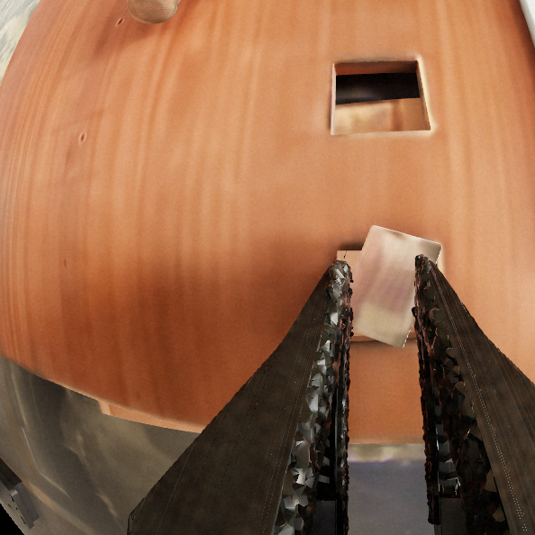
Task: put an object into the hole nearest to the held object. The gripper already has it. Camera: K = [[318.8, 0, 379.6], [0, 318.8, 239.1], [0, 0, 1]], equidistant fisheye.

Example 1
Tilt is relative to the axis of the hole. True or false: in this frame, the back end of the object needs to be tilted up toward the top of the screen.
True
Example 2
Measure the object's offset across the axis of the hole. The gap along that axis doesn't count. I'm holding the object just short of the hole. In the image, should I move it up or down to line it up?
down
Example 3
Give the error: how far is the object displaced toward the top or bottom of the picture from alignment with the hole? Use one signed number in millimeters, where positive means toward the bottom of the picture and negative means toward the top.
-4.5 mm
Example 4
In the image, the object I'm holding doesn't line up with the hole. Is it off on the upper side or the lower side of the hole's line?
upper
